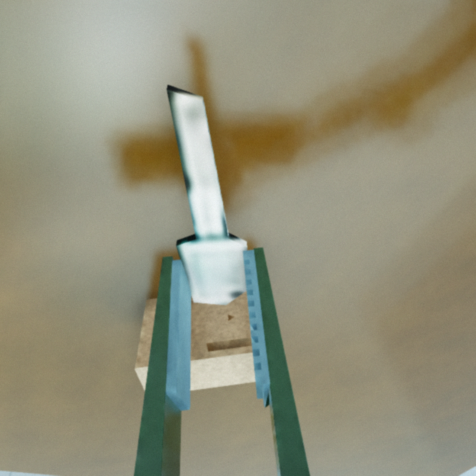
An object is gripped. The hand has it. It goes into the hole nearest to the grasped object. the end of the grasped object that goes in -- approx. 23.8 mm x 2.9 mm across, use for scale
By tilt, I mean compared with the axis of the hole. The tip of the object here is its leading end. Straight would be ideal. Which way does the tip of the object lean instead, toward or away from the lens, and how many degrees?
Away from the lens, 8°
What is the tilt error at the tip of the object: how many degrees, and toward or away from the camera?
8° away from the camera
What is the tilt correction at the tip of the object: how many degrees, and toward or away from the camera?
8° toward the camera
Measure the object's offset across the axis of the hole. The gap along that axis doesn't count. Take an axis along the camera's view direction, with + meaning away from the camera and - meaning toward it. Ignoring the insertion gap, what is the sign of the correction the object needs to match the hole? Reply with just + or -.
+
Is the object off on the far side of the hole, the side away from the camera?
No
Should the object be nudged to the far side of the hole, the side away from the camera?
Yes
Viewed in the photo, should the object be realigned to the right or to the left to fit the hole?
Right
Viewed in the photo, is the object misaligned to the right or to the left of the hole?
Left
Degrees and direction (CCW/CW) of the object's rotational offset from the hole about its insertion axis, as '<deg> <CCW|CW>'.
3 CW
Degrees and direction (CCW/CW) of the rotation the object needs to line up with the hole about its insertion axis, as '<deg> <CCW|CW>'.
3 CCW
